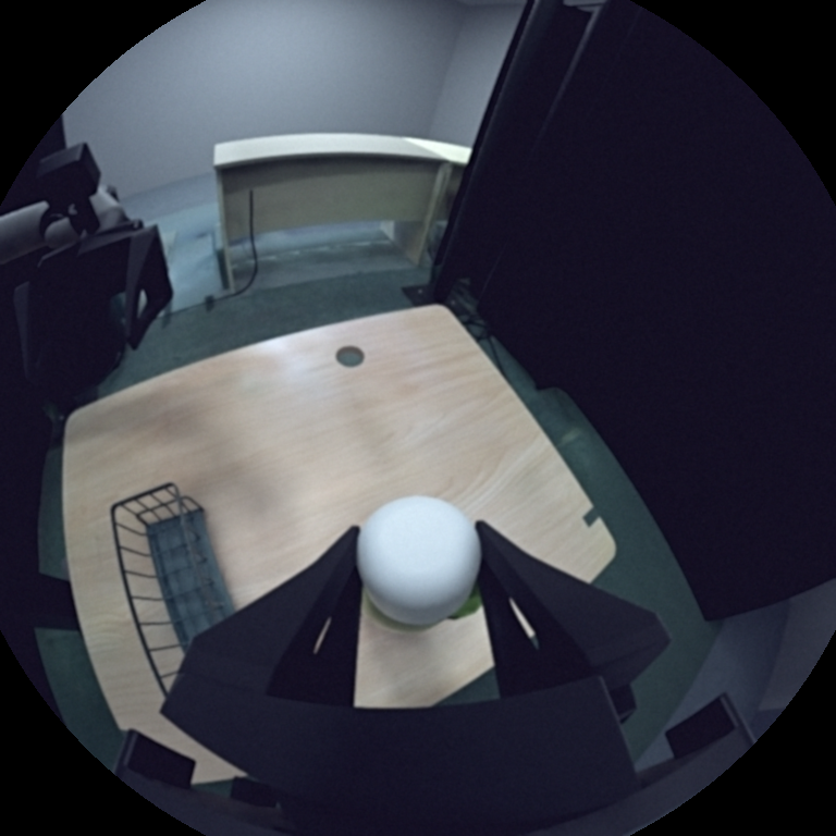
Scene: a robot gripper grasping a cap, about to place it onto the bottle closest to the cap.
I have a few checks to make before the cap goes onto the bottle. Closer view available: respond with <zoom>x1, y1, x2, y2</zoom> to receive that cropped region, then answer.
<zoom>320, 420, 620, 720</zoom>
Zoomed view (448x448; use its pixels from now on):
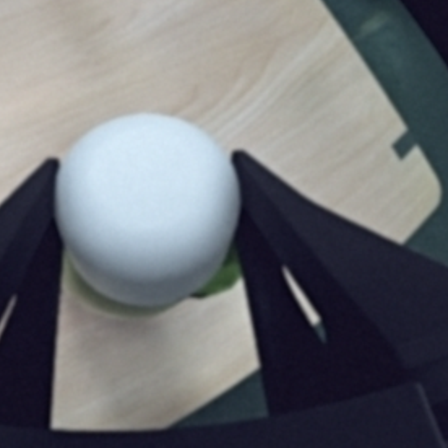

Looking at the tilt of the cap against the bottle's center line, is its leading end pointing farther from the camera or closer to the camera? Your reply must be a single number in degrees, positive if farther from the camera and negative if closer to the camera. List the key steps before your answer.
Leading end at [147, 229]
30 mm back along its center line: [147, 172]
If it were straight, that would be at [180, 215]
The difference has a component of 14.5 px closer to the camera
At about 4.56 px/mm, that's 14.5 / 4.56 = 3.2 mm
Its rear end leans asin(3.2 / 30) = 6° that way, so its leading end points farther from the camera
=> 6

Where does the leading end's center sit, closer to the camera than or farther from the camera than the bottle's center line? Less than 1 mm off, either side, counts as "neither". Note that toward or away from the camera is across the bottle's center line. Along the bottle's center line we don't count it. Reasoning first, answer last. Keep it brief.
Leading end at [147, 229], bottle at [198, 236]
Gap along the axis ≈ 8.4 mm
Pushed straight on, it lands at [140, 231]
Its miss has a component of 53.8 px closer to the camera
Scale that way ≈ 3.39 px/mm
Offset = 53.8 / 3.39 = 15.9 mm
=> closer

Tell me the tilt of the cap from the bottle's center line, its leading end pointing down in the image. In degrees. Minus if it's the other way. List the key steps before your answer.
Leading end at [147, 229]
30 mm back along its center line: [147, 172]
If it were straight, that would be at [180, 215]
The difference has a component of 51.6 px up in the image
At about 4.64 px/mm, that's 51.6 / 4.64 = 11.1 mm
Its rear end leans asin(11.1 / 30) = 22° that way, so its leading end points down in the image
=> 22
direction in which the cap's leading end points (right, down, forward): [0.00, 0.79, 0.62]
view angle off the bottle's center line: 19 deg
